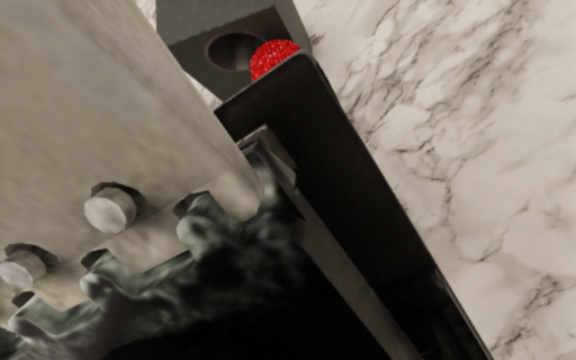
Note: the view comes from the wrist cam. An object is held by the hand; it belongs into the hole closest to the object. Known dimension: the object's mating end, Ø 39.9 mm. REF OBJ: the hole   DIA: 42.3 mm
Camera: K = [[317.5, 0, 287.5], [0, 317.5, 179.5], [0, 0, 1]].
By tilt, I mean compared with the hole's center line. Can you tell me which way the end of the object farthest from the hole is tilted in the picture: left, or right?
Right
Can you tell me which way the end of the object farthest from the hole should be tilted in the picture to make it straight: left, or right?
Left
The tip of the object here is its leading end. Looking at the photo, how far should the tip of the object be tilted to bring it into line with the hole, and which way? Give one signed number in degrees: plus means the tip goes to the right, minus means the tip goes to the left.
5°
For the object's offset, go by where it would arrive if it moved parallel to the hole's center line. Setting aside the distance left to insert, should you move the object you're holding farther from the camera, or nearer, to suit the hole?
Farther
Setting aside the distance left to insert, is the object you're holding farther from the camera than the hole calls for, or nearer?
Nearer
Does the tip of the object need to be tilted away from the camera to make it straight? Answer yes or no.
no
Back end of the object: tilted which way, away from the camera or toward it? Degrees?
Toward the camera, 18°
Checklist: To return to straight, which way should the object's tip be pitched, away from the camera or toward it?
The tip should be pitched 18° toward the camera.
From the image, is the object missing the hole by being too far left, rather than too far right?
No
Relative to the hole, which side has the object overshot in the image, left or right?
Right
